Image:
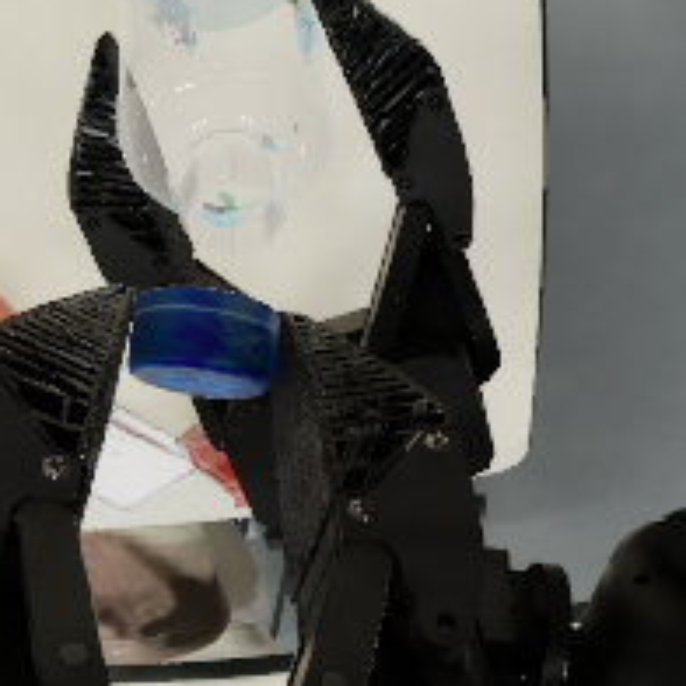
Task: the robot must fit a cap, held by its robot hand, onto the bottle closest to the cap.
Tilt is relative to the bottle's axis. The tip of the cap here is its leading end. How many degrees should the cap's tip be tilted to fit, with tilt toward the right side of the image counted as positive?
-9.7°

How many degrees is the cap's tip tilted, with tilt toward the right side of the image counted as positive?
9.7°

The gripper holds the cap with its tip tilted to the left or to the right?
The tip is tilted to the right.

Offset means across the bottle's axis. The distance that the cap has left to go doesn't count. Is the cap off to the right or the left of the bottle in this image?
The left

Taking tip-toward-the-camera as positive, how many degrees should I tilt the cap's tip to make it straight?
-24.5 degrees
